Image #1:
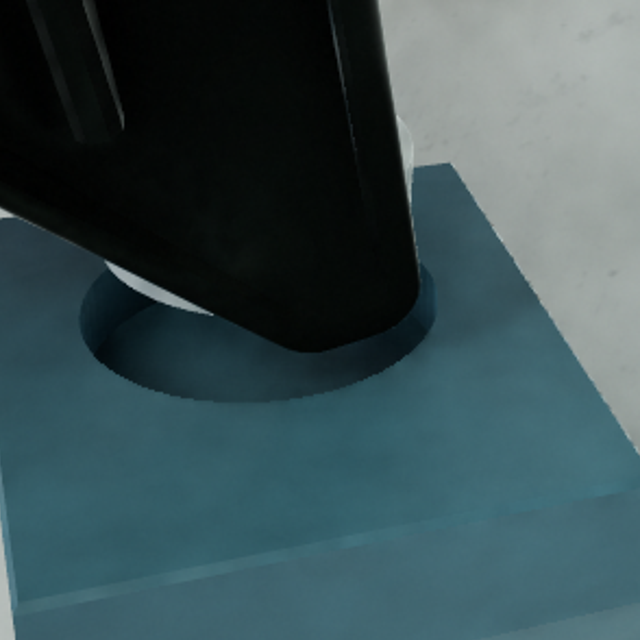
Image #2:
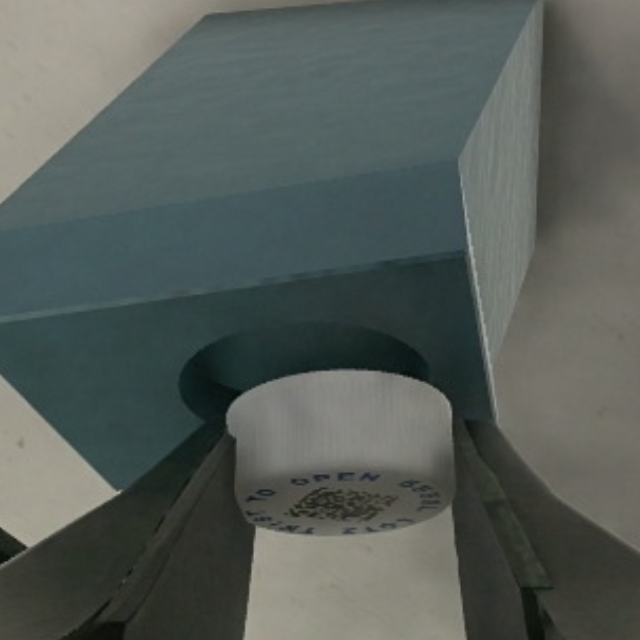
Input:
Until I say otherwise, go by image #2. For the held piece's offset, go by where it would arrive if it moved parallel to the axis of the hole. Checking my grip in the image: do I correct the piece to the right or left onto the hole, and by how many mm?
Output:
Left, 4 mm
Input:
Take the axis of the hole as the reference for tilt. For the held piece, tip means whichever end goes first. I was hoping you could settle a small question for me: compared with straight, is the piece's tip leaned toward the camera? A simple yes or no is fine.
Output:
Yes
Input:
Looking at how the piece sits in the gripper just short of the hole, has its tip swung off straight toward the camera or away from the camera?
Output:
Its tip has swung 4.3° toward the camera.
